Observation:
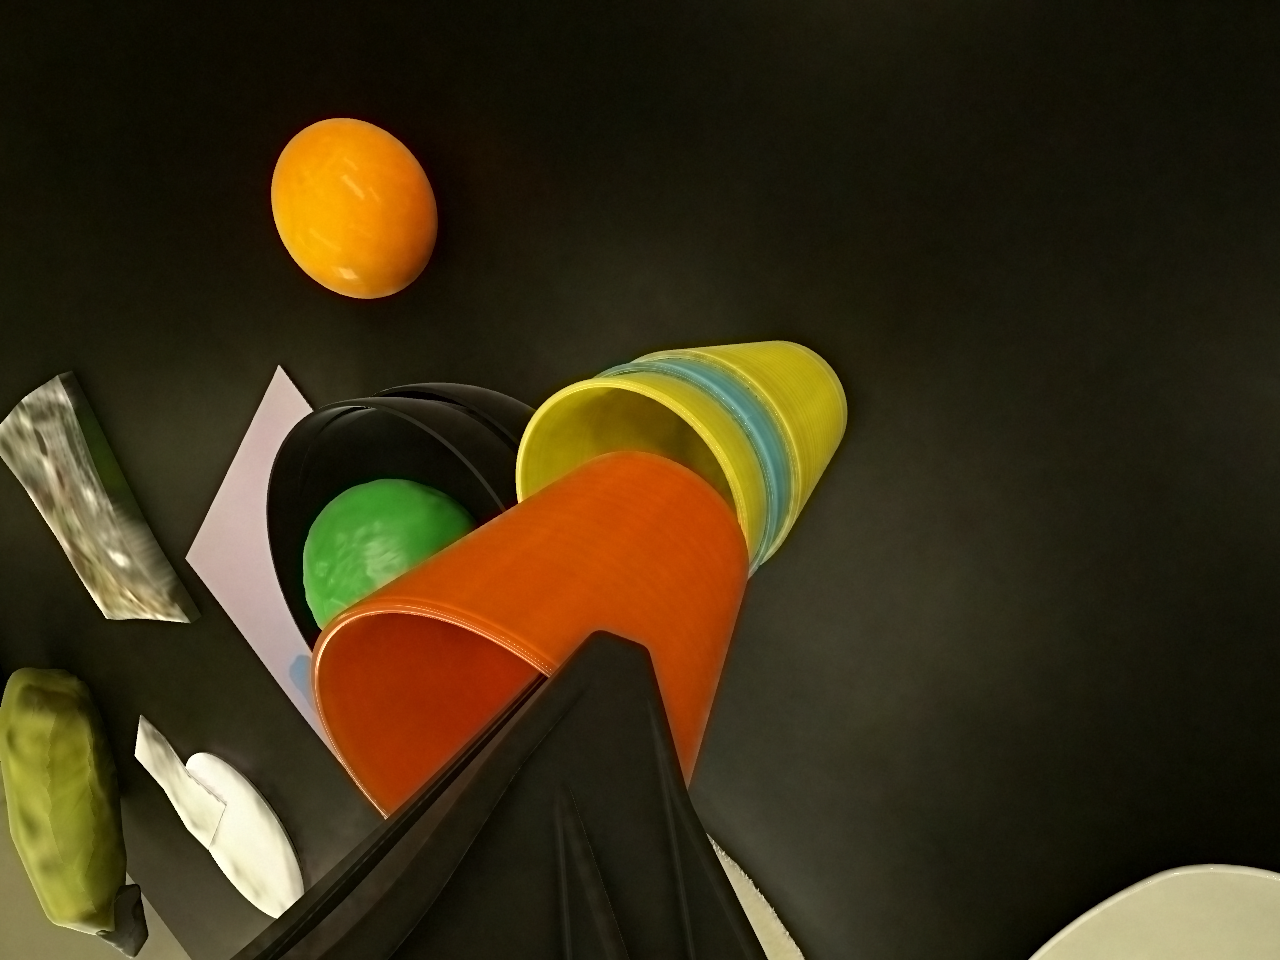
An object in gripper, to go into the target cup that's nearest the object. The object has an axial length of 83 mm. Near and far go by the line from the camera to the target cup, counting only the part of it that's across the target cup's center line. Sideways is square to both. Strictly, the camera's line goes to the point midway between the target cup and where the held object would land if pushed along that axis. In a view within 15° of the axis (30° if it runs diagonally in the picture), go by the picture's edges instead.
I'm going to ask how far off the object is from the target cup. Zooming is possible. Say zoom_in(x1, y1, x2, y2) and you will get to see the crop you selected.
zoom_in(430, 230, 990, 790)
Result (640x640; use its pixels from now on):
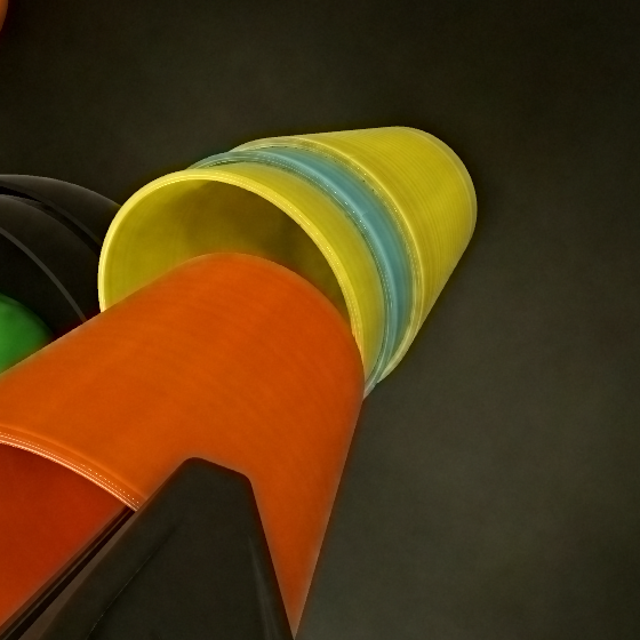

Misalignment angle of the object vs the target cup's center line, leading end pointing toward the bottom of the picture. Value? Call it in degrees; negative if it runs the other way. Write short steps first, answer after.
Leading end at [254, 354]
50 mm back along its center line: [147, 493]
If it were straight, that would be at [120, 453]
The difference has a component of 48.8 px toward the bottom of the picture
At about 5.26 px/mm, that's 48.8 / 5.26 = 9.3 mm
Its rear end leans asin(9.3 / 50) = 11° that way, so its leading end points toward the top of the picture
Answer: -11

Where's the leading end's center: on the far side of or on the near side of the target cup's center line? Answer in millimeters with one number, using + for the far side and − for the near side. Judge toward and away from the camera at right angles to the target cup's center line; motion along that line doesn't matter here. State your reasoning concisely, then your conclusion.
Leading end at [254, 354], target cup at [219, 322]
Gap along the axis ≈ 11.5 mm
Pushed straight in, it lands at [278, 337]
Its miss has a component of 40.0 px to the near side
Scale that way ≈ 3.16 px/mm
Offset = 40.0 / 3.16 = 12.7 mm
Answer: -12.7

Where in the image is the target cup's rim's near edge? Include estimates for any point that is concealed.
[320, 249]

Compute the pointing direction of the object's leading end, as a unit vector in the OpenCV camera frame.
[0.42, -0.47, 0.78]

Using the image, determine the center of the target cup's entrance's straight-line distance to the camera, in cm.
23.4 cm
